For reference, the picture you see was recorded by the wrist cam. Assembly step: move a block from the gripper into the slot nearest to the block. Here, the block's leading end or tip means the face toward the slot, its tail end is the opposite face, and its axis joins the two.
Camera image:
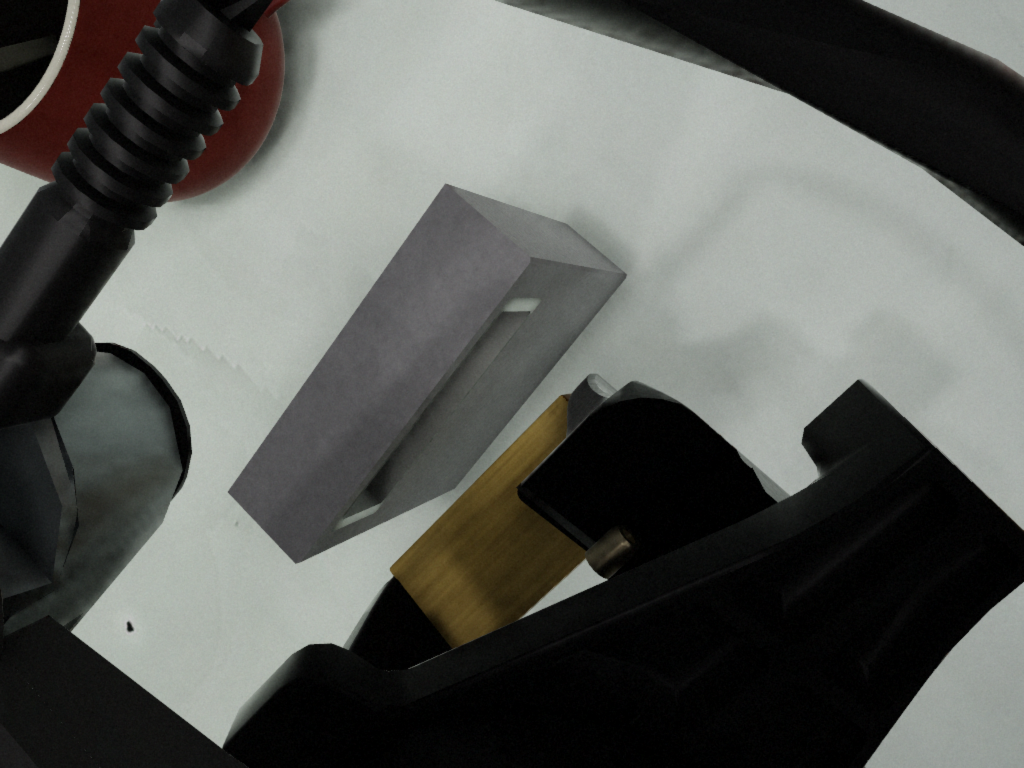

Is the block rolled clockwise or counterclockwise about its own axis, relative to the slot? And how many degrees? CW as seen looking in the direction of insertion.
0°
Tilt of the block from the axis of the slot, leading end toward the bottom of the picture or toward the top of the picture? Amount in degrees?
up, 5°
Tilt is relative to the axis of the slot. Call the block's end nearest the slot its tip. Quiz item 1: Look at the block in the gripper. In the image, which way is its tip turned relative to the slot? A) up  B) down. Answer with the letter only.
A
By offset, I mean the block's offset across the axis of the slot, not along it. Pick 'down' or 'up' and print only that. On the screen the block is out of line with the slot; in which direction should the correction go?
up
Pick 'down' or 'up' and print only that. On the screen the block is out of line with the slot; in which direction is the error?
down
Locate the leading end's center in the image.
(483, 480)
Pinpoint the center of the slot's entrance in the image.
(436, 415)
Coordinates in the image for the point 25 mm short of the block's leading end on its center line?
(558, 567)
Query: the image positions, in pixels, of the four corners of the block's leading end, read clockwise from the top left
(561, 393), (582, 389), (418, 554), (387, 569)
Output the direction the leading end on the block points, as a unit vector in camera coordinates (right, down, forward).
[-0.65, -0.72, 0.22]
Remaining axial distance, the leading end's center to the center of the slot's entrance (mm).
18.1 mm
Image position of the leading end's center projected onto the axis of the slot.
(493, 470)
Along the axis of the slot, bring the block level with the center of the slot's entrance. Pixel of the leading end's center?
(427, 426)
